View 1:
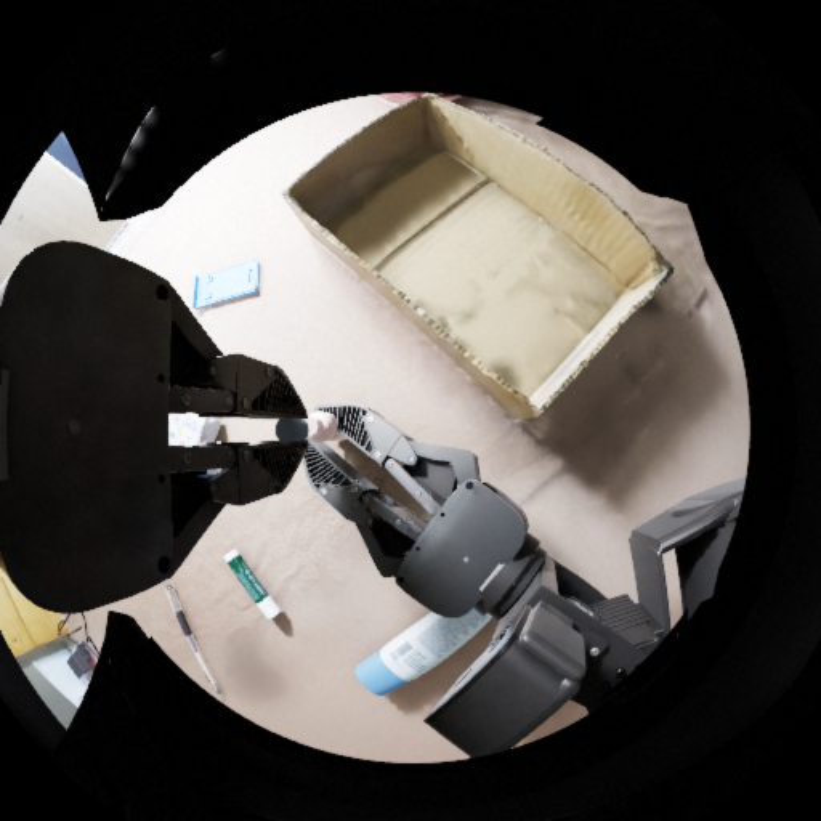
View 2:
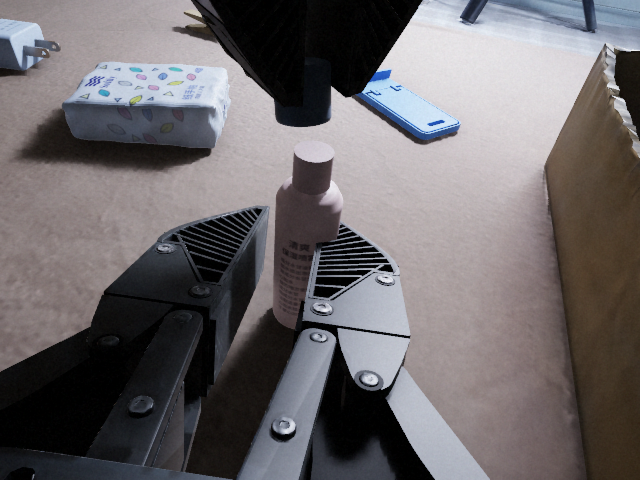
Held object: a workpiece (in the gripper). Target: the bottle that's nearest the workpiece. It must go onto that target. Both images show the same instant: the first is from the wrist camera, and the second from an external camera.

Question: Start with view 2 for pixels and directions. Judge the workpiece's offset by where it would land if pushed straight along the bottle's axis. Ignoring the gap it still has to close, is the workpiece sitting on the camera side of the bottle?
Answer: No
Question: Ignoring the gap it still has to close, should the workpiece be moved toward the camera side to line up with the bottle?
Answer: Yes
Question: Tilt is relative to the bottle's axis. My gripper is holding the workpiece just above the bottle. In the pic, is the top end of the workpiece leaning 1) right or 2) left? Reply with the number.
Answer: 2
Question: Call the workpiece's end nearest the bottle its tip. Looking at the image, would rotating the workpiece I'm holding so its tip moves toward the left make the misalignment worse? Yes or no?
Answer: No
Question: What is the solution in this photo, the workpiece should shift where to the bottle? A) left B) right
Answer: B
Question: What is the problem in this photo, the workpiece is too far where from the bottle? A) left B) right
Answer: A
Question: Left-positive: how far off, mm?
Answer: 3.6 mm
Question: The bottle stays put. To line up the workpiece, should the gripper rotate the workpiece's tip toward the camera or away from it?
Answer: Rotate the tip 13° away from the camera.
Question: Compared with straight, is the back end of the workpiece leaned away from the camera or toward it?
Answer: Away from the camera
